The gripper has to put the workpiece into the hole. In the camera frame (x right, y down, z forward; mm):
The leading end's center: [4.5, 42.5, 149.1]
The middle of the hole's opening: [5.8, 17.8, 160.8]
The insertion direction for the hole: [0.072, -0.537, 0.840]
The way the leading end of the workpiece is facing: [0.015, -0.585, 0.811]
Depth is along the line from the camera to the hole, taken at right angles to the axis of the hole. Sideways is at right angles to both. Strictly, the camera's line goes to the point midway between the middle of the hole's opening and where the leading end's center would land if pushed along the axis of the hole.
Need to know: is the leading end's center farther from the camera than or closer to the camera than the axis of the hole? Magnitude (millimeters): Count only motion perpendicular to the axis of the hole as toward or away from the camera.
Farther, 14.5 mm
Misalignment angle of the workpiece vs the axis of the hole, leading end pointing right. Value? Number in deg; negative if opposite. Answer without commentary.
-3
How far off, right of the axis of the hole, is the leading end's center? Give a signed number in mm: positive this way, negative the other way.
0.8
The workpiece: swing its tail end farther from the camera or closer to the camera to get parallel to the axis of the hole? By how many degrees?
Closer, 3°
